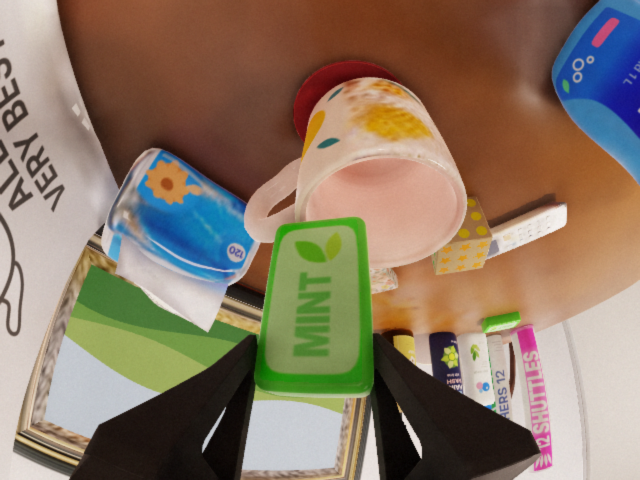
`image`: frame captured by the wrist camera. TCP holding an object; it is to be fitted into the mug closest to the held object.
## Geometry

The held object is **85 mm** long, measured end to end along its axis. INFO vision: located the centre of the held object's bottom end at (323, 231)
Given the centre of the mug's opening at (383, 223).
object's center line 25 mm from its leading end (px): (321, 270)
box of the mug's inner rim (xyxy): [303, 158, 459, 266]
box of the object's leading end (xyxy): [279, 213, 364, 246]
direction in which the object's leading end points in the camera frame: [0.04, -0.80, 0.60]
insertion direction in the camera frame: [0.05, -0.79, 0.61]
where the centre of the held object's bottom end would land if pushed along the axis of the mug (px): (323, 229)
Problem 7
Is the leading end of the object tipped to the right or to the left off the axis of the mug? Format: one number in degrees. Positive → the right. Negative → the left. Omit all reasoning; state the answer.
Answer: 0
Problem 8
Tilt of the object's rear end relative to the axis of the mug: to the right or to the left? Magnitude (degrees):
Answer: 0°
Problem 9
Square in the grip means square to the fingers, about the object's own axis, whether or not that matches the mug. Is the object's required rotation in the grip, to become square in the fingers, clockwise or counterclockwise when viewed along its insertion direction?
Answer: Clockwise
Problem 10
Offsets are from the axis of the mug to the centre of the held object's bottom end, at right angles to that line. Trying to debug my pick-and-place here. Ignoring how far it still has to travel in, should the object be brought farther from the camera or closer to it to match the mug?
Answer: Closer
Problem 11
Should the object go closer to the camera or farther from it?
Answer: Closer
